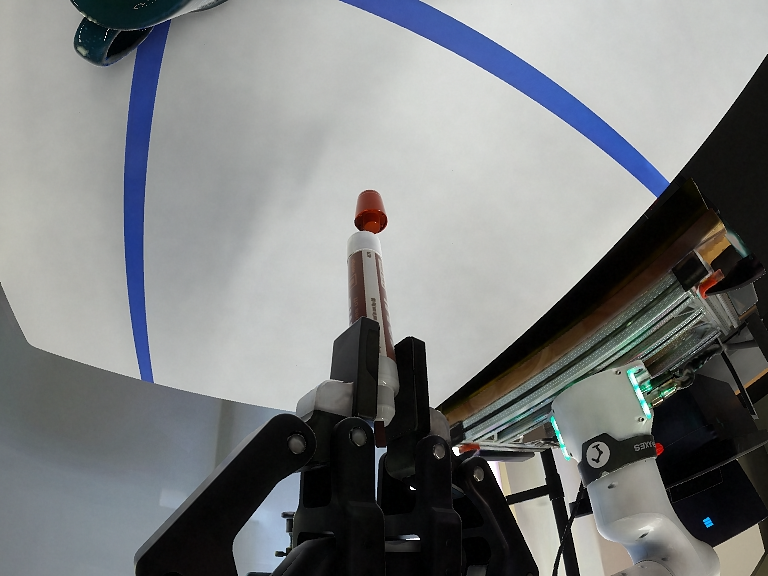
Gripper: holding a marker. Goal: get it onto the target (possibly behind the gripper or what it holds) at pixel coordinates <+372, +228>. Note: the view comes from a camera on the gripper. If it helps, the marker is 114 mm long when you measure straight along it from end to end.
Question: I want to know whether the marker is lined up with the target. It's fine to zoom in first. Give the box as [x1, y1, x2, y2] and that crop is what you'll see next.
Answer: [290, 220, 400, 330]
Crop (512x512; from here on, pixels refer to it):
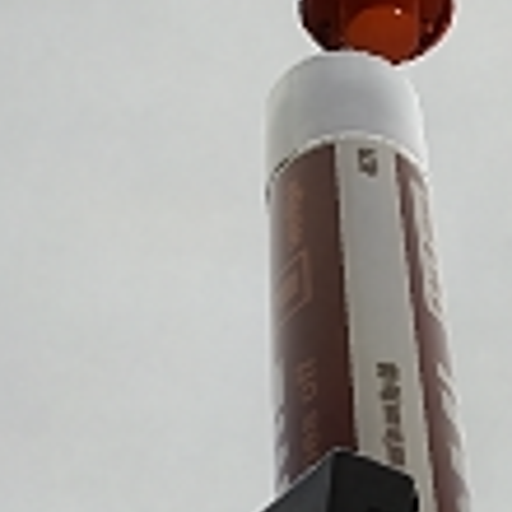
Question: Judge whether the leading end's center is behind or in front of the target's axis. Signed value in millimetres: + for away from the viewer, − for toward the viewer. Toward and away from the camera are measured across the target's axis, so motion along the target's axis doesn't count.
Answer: 0.4
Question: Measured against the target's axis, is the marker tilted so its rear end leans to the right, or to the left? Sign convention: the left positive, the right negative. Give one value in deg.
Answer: -1
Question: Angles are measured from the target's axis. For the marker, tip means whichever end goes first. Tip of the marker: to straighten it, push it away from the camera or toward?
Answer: Toward
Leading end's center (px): (341, 114)
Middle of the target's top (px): (382, 38)
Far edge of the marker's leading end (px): (347, 177)
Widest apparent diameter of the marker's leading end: 156 px
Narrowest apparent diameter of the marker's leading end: 128 px
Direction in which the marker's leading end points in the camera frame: [-0.09, -0.65, 0.75]
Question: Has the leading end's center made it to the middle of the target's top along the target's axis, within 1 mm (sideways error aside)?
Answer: No
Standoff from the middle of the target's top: 12.9 mm
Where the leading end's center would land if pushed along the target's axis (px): (337, 44)
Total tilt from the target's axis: 6°
